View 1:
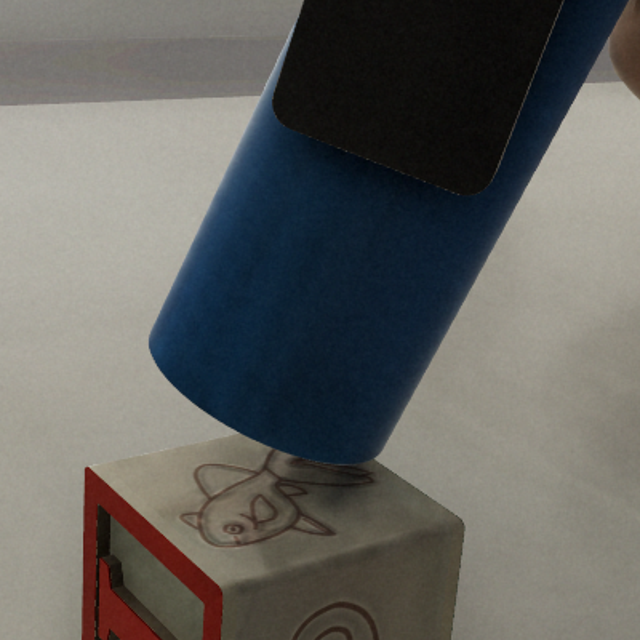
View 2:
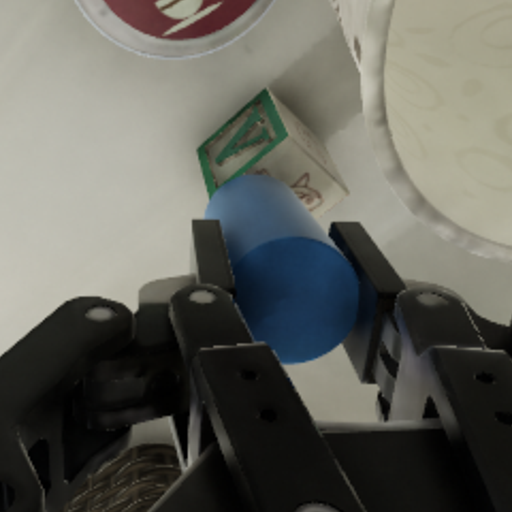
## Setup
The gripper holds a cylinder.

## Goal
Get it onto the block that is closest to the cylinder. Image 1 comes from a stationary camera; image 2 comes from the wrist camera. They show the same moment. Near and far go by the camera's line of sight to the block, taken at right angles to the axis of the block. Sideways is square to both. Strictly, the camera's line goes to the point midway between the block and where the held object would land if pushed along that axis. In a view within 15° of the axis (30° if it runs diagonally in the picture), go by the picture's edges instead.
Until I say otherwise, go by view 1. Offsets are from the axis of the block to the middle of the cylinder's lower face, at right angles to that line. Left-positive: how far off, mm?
1.3 mm
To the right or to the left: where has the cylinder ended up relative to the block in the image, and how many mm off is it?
To the left, 1.3 mm
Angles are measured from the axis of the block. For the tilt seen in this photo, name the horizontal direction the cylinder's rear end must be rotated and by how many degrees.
Left, 21.7°
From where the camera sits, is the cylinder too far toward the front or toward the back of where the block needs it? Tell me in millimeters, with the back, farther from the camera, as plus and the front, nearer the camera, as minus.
+9.8 mm
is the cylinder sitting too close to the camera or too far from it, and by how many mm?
too far from the camera, 9.8 mm
